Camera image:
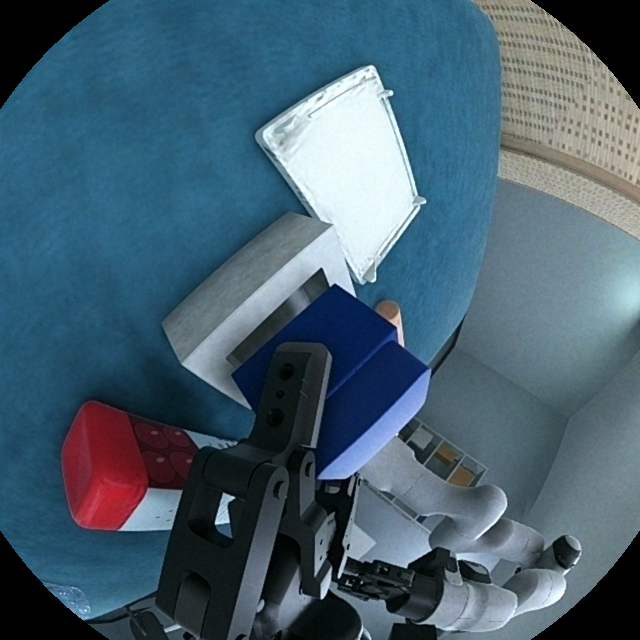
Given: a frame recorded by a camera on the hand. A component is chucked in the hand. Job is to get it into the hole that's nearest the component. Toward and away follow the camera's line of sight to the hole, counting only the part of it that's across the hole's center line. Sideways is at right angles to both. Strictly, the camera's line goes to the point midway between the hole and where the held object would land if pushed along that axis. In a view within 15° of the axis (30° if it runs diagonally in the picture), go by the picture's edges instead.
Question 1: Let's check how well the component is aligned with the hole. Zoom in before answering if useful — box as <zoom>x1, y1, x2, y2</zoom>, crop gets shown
<zoom>60, 200, 410, 550</zoom>
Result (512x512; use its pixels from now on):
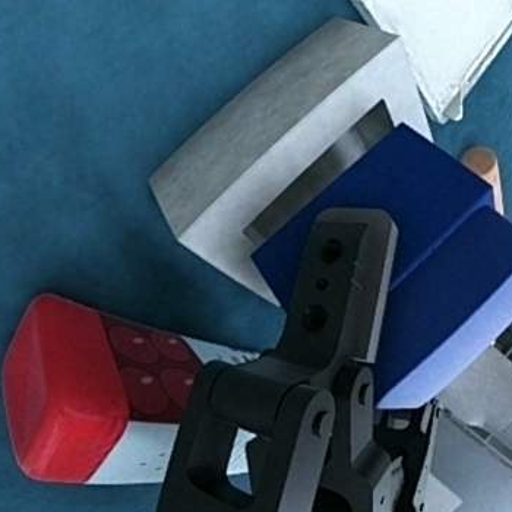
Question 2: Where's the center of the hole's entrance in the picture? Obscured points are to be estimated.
[349, 211]
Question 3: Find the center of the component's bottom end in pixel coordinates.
[361, 231]
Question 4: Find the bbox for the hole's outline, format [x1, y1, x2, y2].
[240, 96, 422, 298]
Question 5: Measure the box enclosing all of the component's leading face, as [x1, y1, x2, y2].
[247, 119, 438, 310]
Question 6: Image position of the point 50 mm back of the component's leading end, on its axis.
[456, 328]
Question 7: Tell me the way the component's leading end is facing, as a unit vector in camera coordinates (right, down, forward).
[-0.61, -0.53, 0.59]
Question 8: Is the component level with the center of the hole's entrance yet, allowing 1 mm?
No
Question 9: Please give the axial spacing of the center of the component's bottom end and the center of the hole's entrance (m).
0.0101 m
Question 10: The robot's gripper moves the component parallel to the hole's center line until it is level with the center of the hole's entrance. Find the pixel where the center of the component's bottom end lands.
[344, 217]
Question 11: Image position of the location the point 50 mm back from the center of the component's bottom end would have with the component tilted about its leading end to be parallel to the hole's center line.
[467, 316]
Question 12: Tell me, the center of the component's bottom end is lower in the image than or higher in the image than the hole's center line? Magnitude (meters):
Lower, 0.0029 m
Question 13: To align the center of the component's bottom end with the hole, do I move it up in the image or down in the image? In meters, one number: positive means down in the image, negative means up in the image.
-0.0029
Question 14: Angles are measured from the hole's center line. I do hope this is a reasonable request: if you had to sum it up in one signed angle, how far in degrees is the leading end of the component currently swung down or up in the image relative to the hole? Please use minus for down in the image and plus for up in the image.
+5.5°
